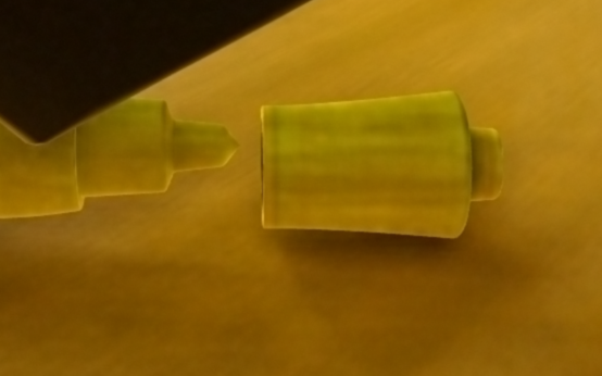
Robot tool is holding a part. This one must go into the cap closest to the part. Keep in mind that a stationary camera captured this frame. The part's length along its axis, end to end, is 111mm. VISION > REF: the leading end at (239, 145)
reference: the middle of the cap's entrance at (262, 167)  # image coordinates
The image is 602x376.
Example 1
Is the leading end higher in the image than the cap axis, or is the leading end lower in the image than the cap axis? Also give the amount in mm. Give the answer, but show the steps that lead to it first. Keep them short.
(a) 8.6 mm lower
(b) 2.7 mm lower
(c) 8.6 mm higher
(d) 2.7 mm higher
Leading end at (239, 145), cap at (262, 167)
Gap along the axis ≈ 2.8 mm
Pushed straight in, it lands at (262, 145)
Its miss has a component of 21.9 px toward the top of the picture
Scale that way ≈ 8.08 px/mm
Offset = 21.9 / 8.08 = 2.7 mm
=> d
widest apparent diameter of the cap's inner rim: 99 px
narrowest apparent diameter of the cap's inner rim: 2 px
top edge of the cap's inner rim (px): (261, 117)
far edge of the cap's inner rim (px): (261, 166)
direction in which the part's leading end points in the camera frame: [0.99, 0.00, 0.12]
